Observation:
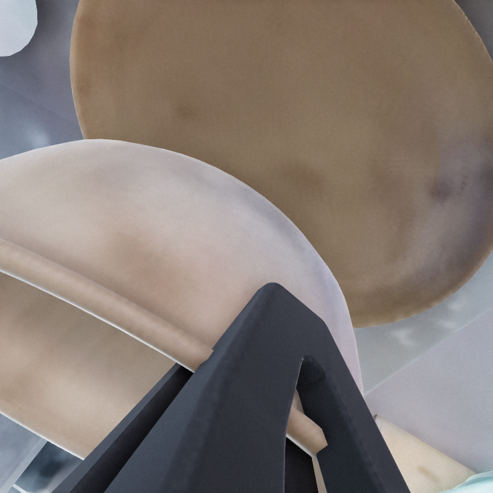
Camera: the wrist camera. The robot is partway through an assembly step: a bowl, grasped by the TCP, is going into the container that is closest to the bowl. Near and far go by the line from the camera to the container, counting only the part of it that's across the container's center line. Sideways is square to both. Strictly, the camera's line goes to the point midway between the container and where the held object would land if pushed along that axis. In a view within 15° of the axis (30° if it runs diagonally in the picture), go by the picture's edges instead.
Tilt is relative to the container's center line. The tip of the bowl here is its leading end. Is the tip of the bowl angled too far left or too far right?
Too far left

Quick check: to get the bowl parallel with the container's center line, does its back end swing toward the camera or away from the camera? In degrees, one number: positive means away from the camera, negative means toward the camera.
-0.6

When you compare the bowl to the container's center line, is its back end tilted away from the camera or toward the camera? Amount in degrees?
away, 0.6°

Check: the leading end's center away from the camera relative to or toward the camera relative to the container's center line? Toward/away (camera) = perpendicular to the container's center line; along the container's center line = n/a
away

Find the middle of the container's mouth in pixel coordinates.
[255, 176]

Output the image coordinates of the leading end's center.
[189, 268]

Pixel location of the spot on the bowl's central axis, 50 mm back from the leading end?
[106, 405]

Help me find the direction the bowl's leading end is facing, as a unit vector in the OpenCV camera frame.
[0.37, -0.71, 0.61]

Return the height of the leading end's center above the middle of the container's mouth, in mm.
19.1 mm

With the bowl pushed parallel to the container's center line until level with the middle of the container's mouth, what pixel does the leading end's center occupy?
[216, 233]

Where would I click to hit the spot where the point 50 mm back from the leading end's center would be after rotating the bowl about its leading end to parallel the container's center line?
[92, 395]
